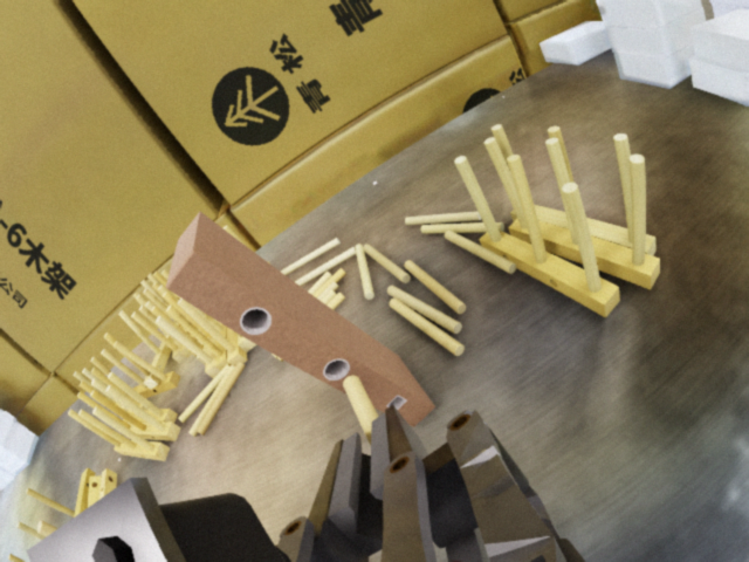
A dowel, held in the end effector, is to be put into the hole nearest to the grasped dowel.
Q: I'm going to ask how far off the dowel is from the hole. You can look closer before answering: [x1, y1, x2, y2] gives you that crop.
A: [310, 340, 430, 460]
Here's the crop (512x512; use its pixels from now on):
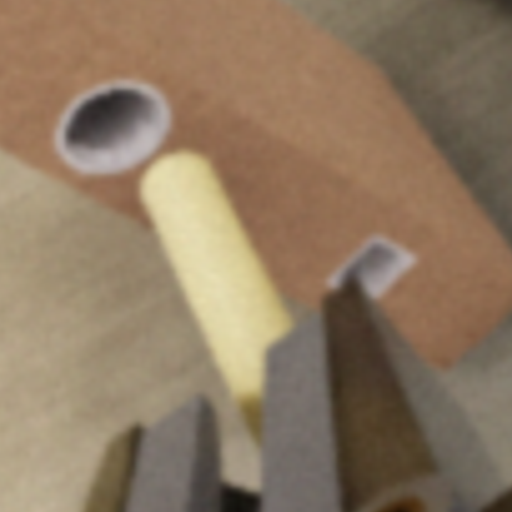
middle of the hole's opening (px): (113, 128)
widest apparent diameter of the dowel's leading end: 74 px
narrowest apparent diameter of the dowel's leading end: 52 px
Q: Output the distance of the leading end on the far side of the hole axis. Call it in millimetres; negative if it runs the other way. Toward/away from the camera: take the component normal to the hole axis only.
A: 5.2
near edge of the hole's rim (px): (96, 94)
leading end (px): (175, 178)
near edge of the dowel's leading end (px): (163, 154)
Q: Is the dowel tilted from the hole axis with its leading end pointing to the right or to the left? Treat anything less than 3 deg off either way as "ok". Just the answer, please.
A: ok
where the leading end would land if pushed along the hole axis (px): (156, 141)
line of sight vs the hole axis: 43 deg
